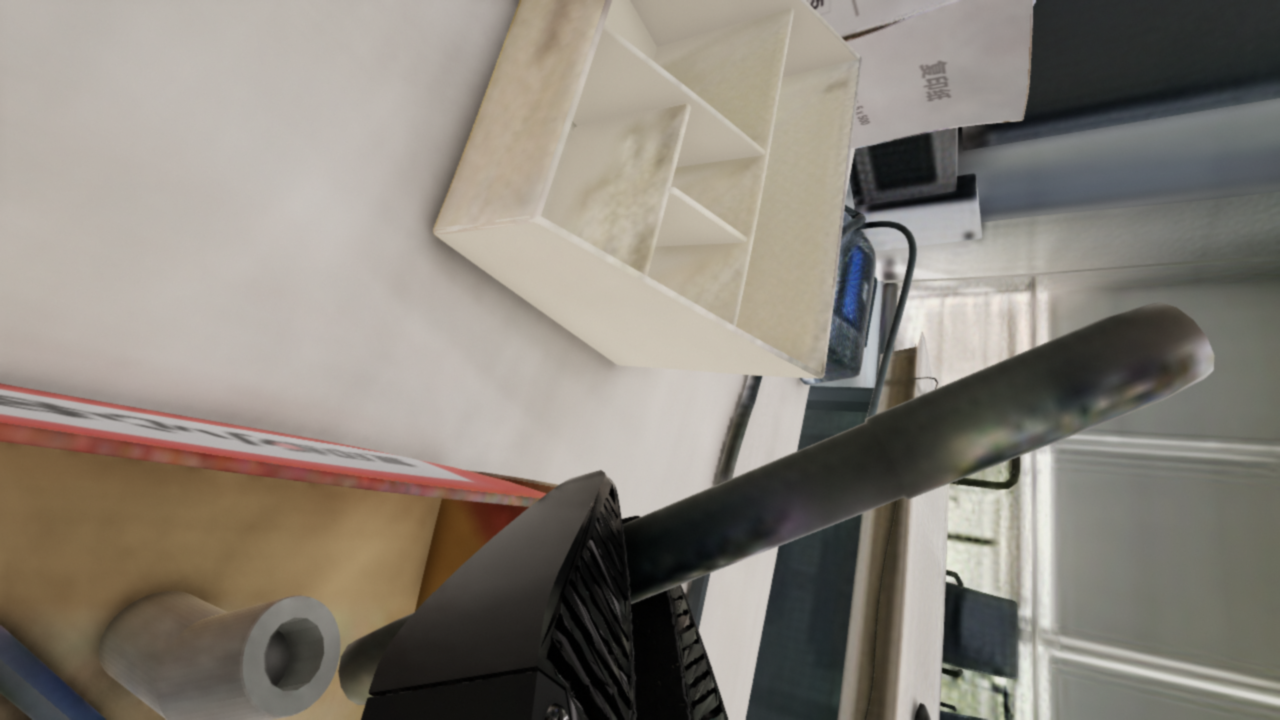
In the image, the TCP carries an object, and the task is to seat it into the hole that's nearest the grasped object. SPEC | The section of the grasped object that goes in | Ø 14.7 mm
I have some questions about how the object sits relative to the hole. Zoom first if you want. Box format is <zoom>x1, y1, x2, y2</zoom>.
<zoom>210, 520, 410, 720</zoom>
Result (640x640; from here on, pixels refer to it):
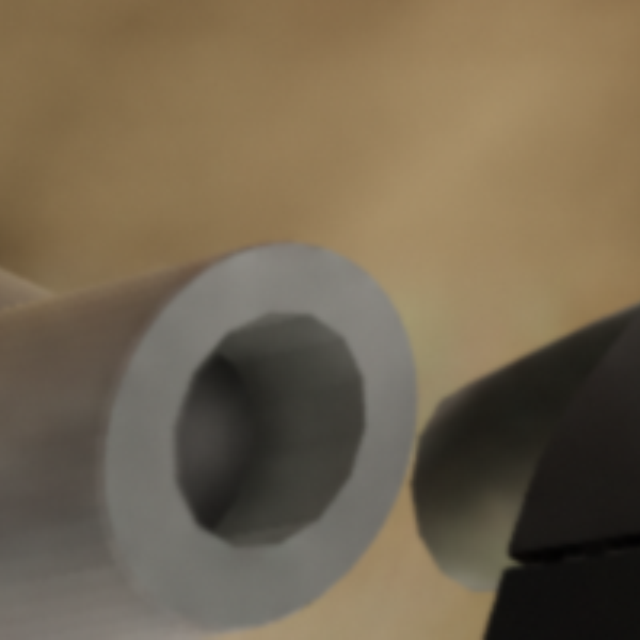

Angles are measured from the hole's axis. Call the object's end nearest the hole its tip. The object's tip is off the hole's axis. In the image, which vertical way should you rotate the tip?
Up

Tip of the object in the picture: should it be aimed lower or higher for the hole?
higher

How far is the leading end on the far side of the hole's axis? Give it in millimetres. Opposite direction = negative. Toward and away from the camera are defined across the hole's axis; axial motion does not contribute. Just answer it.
-0.5

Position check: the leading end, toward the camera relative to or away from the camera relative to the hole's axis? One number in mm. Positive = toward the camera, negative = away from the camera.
0.5

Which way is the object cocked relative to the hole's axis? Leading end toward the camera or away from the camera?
Toward

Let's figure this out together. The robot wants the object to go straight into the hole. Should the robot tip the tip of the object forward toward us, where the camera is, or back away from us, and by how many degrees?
Back away from us, 3.5 degrees.
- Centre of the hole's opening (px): (274, 426)
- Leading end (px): (471, 490)
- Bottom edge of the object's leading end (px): (484, 597)
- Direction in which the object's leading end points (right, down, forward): [-0.89, 0.42, 0.18]
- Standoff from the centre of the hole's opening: 19.6 mm
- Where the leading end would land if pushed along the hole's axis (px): (265, 530)
